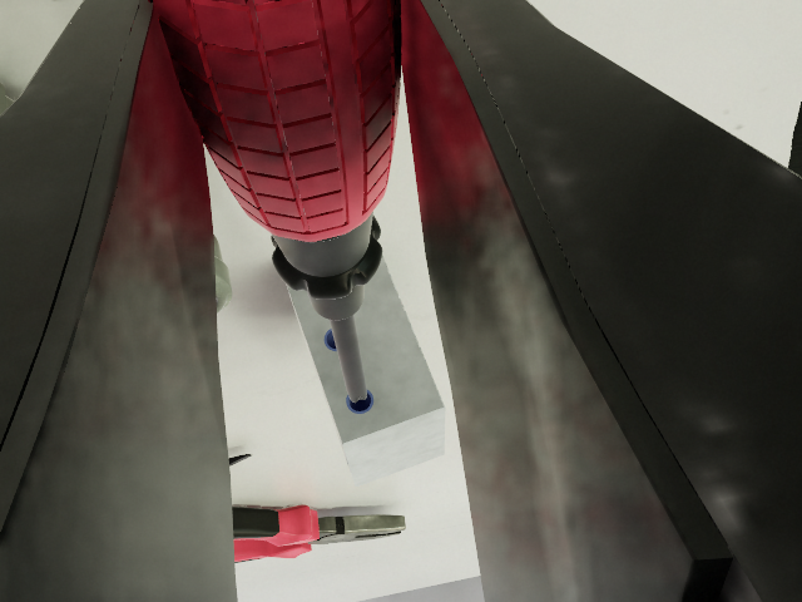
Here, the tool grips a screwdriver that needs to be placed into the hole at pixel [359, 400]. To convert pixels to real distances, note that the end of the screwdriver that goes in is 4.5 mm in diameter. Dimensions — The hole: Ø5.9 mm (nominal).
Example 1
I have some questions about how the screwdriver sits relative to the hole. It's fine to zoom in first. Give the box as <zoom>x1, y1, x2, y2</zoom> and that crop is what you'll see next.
<zoom>260, 310, 460, 510</zoom>
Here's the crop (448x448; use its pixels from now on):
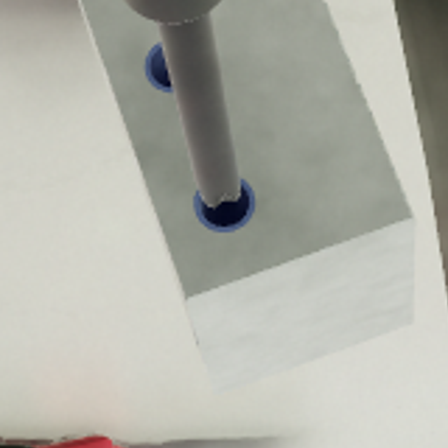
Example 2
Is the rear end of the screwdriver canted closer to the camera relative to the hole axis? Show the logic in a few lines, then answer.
If it were straight, the screwdriver would be seen about 21° from end-on
It's seen about 15° from end-on
Its rear end leans 21 - 15 = 6° closer to the camera, so its leading end points farther from the camera
=> yes
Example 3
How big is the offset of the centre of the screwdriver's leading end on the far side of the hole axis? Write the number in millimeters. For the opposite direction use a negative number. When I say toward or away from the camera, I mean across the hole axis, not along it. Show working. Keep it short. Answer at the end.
Leading end at (221, 196), hole at (224, 203)
Gap along the axis ≈ 27.7 mm
Pushed straight in, it lands at (239, 279)
Its miss has a component of 77.9 px closer to the camera
Scale that way ≈ 8.08 px/mm
Offset = 77.9 / 8.08 = 9.6 mm
=> -9.6
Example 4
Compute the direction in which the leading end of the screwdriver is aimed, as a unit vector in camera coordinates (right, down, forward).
[0.01, 0.35, 0.94]
